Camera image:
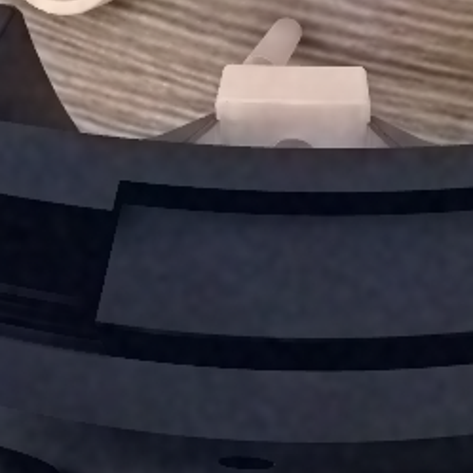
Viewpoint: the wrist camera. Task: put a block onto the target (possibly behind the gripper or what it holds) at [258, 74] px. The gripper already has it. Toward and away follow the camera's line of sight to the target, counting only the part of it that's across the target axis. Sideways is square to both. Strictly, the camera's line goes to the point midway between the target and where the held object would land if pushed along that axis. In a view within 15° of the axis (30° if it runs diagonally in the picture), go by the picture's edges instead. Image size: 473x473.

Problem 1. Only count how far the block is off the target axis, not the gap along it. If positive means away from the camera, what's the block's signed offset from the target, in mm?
+4 mm
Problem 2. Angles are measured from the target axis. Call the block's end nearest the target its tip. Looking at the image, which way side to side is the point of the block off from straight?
Left
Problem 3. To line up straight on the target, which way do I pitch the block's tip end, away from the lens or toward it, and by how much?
Away from the lens, 10°
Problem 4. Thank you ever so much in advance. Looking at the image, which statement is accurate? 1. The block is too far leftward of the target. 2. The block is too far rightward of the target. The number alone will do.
2
